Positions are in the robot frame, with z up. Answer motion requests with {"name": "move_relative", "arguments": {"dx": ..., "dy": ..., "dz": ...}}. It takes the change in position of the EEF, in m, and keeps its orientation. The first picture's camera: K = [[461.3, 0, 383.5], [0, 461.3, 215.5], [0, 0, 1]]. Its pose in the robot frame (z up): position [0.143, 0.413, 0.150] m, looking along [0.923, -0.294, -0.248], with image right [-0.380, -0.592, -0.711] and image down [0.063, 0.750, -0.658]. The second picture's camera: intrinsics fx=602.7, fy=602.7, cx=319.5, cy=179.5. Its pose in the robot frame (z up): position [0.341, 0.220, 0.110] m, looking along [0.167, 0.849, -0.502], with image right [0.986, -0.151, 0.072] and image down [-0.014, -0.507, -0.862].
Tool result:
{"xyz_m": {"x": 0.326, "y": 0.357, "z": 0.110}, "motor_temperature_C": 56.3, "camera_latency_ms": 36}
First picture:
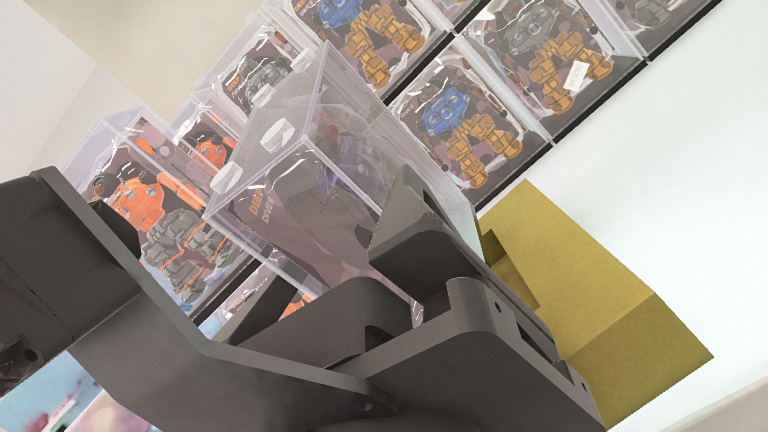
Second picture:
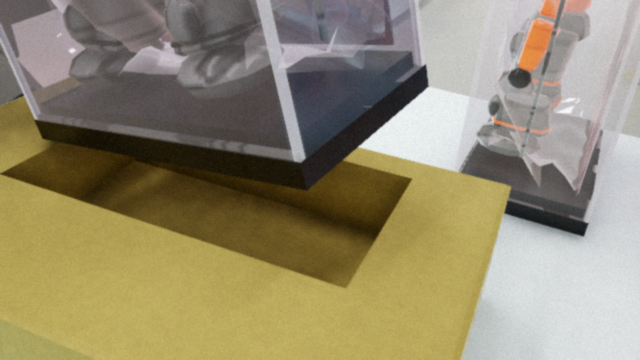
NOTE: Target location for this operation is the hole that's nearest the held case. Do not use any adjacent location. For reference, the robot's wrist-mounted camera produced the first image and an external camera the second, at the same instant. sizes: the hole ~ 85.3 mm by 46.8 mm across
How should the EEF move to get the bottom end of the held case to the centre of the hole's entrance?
{"name": "move_relative", "arguments": {"dx": -0.002, "dy": -0.005, "dz": -0.014}}
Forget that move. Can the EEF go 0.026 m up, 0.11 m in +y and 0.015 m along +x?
{"name": "move_relative", "arguments": {"dx": 0.015, "dy": 0.110, "dz": 0.026}}
